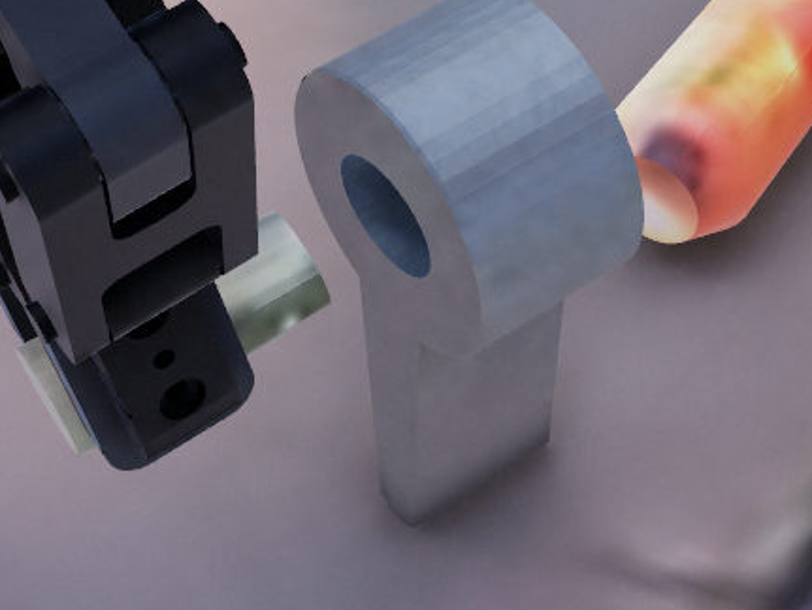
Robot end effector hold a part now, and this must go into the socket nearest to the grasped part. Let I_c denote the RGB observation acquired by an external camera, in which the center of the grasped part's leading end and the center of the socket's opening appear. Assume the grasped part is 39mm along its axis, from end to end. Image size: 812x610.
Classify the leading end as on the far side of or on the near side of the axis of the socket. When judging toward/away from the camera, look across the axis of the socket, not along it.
Near side

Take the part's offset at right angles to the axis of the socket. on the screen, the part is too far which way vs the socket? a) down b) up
b

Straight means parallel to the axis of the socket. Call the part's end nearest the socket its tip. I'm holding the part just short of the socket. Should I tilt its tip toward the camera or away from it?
Away from the camera.

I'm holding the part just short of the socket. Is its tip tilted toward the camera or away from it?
Toward the camera.
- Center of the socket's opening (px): [385, 216]
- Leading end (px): [301, 257]
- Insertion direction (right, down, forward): [0.80, -0.47, 0.37]
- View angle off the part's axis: 80.6°
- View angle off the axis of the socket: 68.9°
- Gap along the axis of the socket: 14.2 mm
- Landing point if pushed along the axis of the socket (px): [386, 209]
